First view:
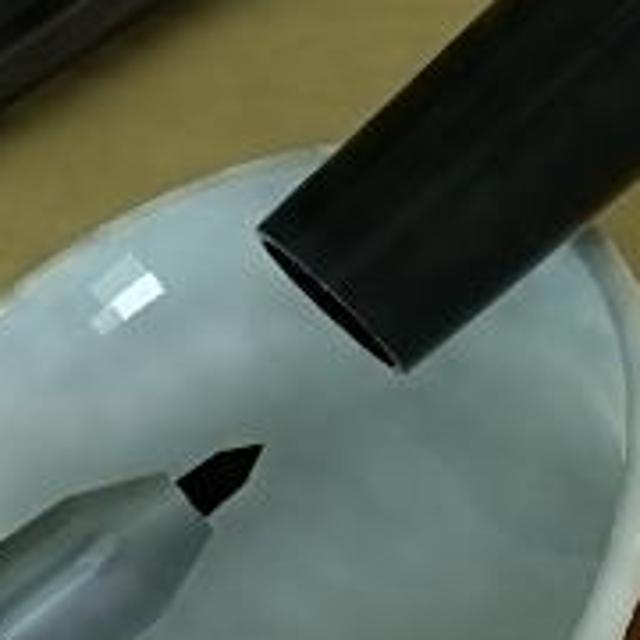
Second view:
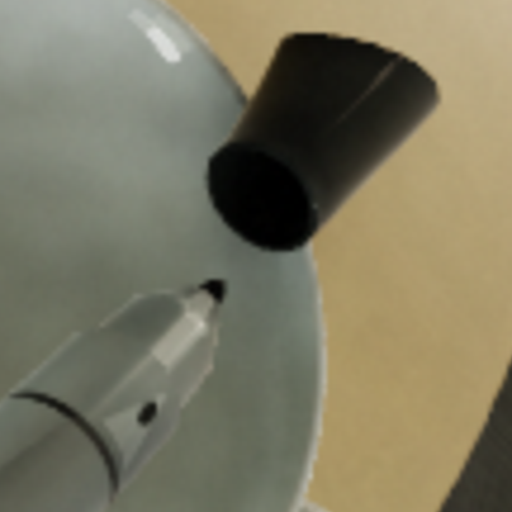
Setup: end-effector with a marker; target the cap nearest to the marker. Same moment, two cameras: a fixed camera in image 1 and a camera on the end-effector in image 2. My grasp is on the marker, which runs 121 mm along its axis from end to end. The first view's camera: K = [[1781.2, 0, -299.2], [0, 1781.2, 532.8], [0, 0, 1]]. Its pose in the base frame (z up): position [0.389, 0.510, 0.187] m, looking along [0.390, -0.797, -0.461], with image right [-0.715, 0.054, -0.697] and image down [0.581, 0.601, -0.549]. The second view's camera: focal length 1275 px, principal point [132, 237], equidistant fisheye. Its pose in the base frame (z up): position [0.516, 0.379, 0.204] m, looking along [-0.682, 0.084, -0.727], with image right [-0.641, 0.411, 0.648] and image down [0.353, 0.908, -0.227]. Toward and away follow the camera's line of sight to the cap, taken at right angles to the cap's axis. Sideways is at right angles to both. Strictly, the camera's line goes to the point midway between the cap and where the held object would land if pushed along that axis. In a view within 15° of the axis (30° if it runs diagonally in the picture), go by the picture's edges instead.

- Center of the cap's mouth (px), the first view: [329, 302]
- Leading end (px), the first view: [264, 442]
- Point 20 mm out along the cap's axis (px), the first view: [133, 485]
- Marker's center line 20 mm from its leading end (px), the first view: [53, 603]
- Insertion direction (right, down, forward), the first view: [0.69, -0.69, -0.24]
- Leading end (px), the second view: [225, 279]
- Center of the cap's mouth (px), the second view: [260, 198]
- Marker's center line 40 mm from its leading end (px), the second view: [33, 474]
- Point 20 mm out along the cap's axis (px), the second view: [173, 285]
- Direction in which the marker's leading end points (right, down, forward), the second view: [0.52, -0.46, 0.72]
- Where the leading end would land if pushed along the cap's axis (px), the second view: [268, 233]
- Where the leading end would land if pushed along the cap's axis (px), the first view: [374, 342]

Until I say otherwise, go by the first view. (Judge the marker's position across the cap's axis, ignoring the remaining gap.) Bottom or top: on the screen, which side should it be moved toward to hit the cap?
top

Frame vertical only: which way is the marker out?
Toward the bottom

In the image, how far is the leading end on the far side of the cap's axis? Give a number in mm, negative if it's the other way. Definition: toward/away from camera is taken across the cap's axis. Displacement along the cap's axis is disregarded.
-3

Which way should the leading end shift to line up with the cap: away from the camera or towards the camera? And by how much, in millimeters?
Away, 3 mm

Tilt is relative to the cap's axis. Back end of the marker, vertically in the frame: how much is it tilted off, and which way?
5.4°, up

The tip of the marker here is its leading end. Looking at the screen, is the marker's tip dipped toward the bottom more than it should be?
Yes

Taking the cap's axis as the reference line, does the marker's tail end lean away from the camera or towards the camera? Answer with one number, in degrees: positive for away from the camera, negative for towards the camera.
-1.4
